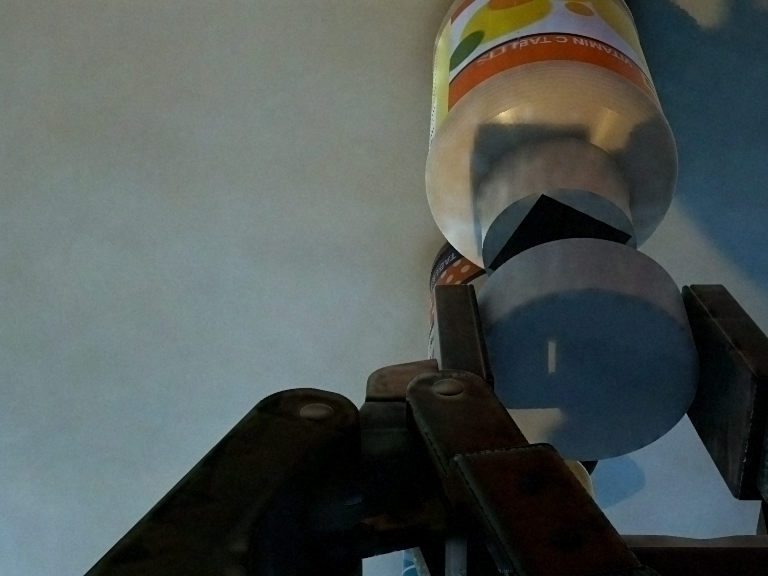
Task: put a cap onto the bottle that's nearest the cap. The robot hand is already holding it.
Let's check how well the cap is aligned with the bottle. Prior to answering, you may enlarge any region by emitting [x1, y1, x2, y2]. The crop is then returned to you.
[390, 110, 740, 460]
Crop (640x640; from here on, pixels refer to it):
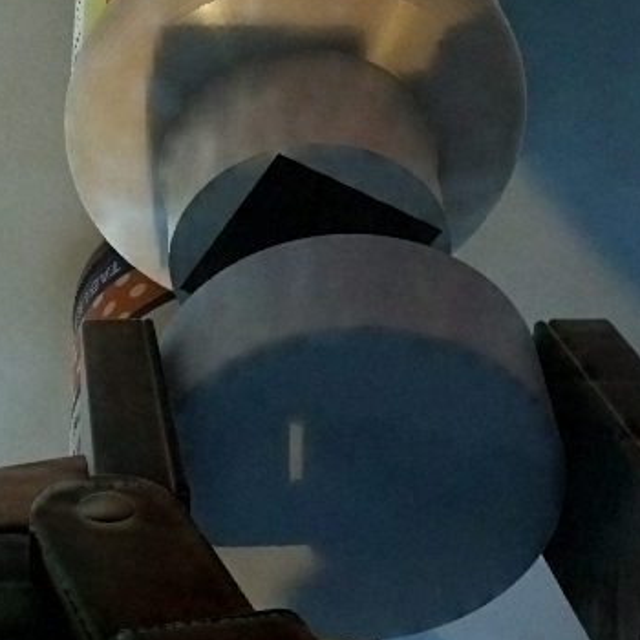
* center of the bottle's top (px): (308, 260)
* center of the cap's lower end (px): (340, 397)
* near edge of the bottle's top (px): (292, 144)
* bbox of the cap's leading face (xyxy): [148, 235, 541, 540]
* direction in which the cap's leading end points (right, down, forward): [0.10, -0.58, 0.81]
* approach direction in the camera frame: [0.07, -0.63, 0.77]
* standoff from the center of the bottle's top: 21.2 mm
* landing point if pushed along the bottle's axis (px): (323, 271)
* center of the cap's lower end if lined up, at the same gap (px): (324, 386)
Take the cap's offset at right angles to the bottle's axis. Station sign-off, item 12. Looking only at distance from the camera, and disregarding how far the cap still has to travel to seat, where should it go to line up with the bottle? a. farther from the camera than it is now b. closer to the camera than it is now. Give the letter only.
b
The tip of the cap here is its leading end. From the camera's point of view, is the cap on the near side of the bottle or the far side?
The far side.
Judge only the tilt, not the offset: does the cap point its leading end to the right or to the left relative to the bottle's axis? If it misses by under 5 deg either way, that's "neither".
neither
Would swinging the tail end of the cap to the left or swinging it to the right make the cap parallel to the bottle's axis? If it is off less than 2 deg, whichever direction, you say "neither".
neither
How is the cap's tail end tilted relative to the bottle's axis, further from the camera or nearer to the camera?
nearer
